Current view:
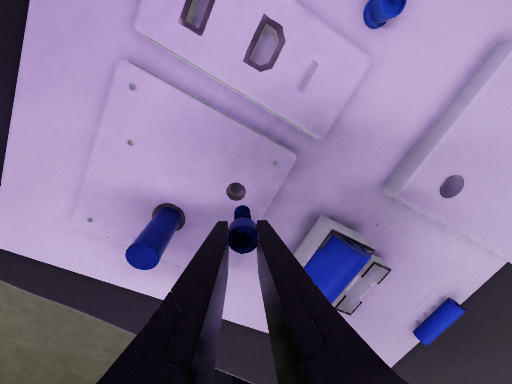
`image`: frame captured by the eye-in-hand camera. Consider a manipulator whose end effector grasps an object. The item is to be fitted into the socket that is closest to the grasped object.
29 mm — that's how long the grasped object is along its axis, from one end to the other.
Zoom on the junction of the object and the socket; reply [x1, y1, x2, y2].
[200, 170, 300, 270]
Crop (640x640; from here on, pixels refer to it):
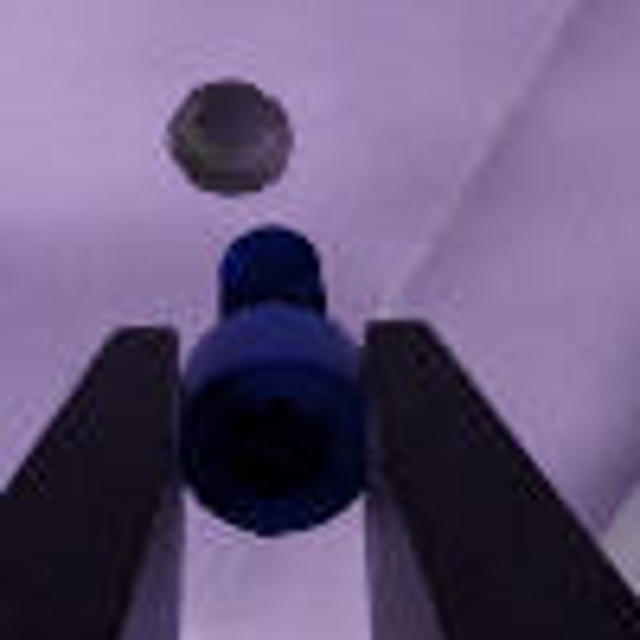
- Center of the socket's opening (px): [230, 139]
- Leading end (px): [270, 269]
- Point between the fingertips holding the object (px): [253, 379]
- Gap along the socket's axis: 30.4 mm
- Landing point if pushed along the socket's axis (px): [268, 137]
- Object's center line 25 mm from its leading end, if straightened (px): [273, 440]

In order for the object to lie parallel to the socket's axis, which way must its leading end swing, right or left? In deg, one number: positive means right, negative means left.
0

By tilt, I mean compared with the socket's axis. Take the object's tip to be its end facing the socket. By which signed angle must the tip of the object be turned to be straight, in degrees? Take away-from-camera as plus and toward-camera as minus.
-3°

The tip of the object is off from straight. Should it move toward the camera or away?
toward

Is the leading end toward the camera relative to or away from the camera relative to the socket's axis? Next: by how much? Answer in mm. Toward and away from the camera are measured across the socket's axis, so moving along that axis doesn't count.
Toward, 0.3 mm
